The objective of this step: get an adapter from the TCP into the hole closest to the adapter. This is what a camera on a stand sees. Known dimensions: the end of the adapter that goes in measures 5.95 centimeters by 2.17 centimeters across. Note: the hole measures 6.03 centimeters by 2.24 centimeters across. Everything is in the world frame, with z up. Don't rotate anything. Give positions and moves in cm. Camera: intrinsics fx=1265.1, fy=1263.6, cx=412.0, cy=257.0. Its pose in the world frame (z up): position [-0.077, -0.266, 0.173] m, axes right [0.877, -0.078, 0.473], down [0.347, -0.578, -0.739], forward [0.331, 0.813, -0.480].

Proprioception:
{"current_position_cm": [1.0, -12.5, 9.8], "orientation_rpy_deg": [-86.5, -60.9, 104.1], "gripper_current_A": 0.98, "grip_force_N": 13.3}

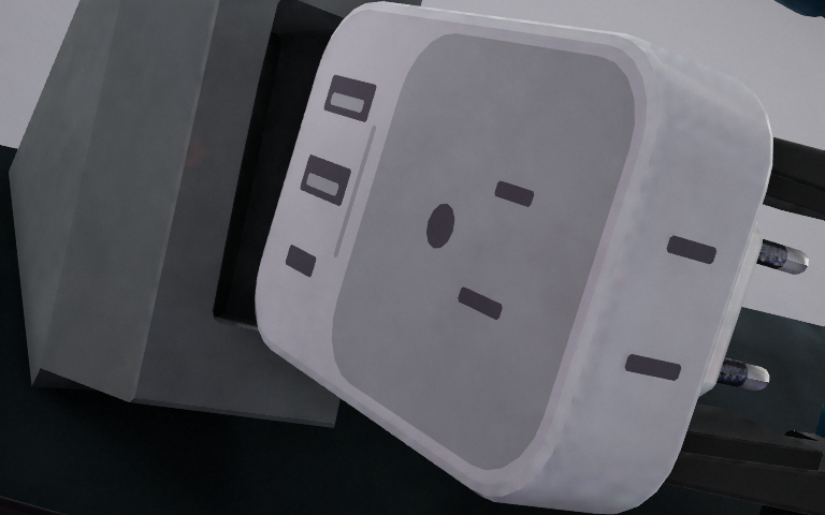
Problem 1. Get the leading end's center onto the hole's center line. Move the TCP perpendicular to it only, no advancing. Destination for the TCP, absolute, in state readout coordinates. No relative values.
[1.1, -12.4, 9.9]

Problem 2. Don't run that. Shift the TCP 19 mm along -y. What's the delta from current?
[0.0, -1.9, 0.0]
